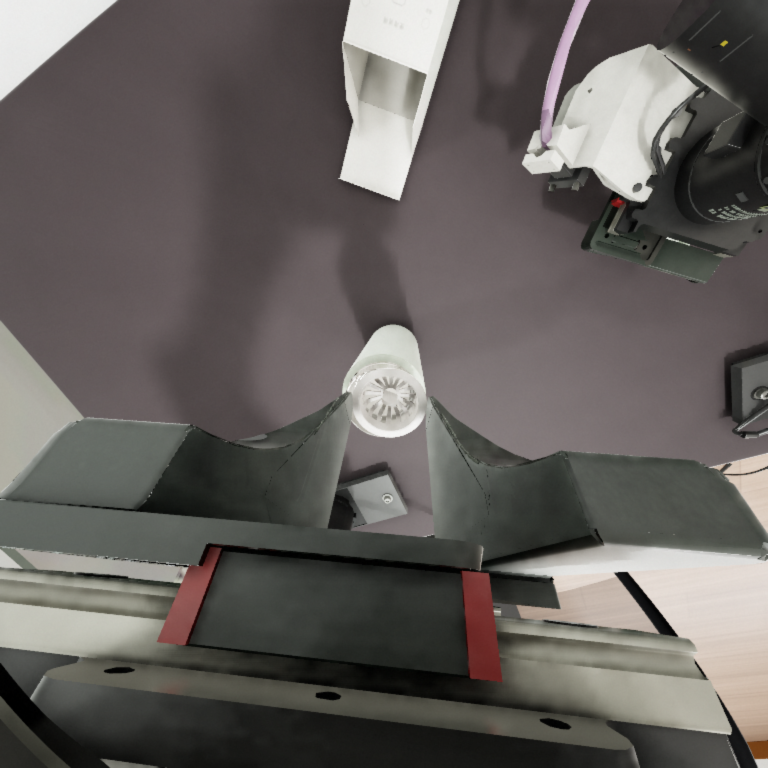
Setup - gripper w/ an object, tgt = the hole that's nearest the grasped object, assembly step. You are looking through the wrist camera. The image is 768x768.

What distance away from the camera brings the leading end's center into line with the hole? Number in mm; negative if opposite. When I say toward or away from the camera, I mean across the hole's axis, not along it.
13
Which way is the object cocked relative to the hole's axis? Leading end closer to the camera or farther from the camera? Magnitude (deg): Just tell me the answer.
0°
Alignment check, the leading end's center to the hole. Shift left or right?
left
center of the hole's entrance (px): (381, 404)
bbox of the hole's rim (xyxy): [346, 370, 417, 435]
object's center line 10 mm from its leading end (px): (389, 399)
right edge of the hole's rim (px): (417, 410)
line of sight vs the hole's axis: 25°
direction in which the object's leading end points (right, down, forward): [0.08, -0.35, 0.93]
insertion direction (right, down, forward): [0.08, -0.34, 0.94]
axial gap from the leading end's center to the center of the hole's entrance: 9 mm
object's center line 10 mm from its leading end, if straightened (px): (389, 399)
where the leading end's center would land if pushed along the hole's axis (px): (391, 387)
